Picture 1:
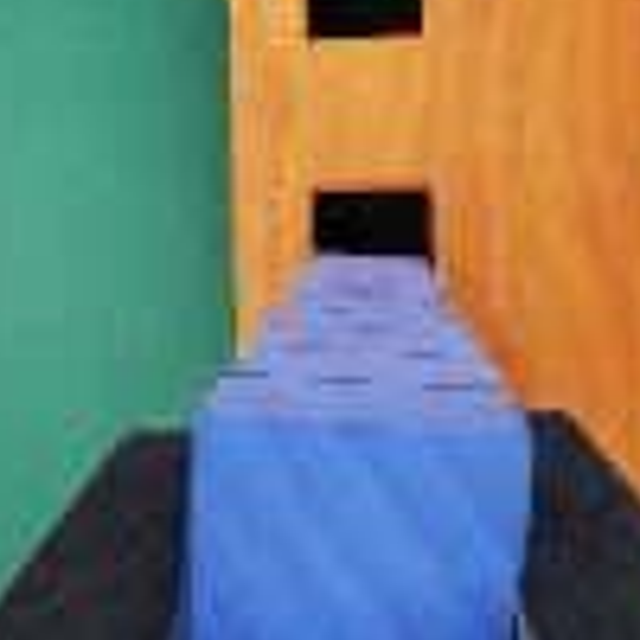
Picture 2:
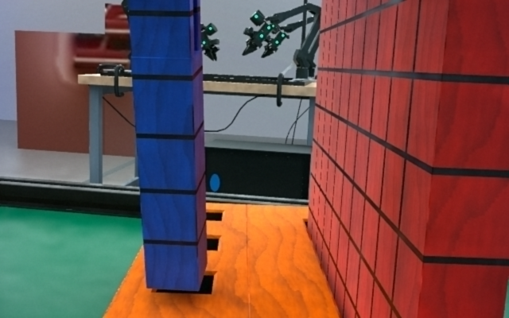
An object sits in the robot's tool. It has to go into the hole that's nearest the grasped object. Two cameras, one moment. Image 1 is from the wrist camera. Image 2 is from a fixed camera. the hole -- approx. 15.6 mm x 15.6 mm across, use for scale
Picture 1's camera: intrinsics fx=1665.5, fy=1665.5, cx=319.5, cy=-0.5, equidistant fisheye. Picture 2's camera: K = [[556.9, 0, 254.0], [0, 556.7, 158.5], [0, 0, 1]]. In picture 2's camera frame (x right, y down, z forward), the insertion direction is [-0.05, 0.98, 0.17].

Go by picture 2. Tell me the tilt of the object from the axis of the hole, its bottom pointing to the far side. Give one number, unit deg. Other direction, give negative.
10.2

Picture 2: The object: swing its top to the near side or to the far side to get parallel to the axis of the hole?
Far side

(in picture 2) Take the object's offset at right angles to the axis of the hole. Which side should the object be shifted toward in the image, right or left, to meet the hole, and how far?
Right, 2.3 mm

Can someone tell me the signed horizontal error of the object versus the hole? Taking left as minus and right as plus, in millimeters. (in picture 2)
-2.3 mm

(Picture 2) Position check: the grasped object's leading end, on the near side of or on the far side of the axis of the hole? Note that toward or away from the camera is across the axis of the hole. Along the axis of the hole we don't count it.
Near side

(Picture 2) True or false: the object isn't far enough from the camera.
True

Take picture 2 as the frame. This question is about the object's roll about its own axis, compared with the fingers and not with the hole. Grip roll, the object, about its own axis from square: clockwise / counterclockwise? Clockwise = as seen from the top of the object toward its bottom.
Clockwise

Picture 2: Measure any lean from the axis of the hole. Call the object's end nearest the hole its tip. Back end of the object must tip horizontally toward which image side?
Right

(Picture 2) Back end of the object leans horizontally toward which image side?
Left

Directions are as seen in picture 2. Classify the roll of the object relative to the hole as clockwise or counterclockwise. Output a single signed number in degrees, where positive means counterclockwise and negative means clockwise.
-5.4
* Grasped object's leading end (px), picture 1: (367, 312)
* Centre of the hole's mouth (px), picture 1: (374, 247)
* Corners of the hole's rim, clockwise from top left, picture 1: (309, 187), (435, 183), (441, 308), (313, 313)
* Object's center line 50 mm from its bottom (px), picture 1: (365, 355)
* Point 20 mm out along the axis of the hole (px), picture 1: (380, 224)
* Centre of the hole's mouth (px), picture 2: (186, 281)
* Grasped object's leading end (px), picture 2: (178, 275)
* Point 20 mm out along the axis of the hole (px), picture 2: (187, 214)
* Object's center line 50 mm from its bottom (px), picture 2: (169, 96)
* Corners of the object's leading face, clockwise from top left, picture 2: (158, 261), (207, 263), (199, 291), (145, 289)
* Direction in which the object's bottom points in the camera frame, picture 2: [-0.01, 0.94, 0.34]
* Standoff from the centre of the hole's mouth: 5.0 mm
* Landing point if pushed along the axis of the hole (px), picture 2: (177, 293)
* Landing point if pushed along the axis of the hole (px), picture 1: (366, 316)

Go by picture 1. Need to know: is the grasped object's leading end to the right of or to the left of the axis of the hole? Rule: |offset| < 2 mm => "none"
none

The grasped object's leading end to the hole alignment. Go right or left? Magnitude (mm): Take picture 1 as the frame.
Right, 1.1 mm
